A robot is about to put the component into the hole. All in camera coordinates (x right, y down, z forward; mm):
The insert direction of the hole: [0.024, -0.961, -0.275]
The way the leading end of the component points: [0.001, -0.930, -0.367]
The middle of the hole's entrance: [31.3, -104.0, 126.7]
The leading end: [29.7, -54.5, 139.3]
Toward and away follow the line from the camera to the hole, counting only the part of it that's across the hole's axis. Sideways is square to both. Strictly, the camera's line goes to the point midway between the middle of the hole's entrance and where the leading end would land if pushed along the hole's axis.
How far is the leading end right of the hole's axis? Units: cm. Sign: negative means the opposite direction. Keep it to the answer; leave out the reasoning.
-0.01

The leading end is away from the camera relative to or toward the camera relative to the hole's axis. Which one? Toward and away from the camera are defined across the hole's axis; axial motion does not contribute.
Toward

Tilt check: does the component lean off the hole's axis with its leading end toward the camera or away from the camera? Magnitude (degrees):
Toward, 5.8°

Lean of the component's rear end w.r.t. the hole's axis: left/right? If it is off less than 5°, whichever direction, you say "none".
none
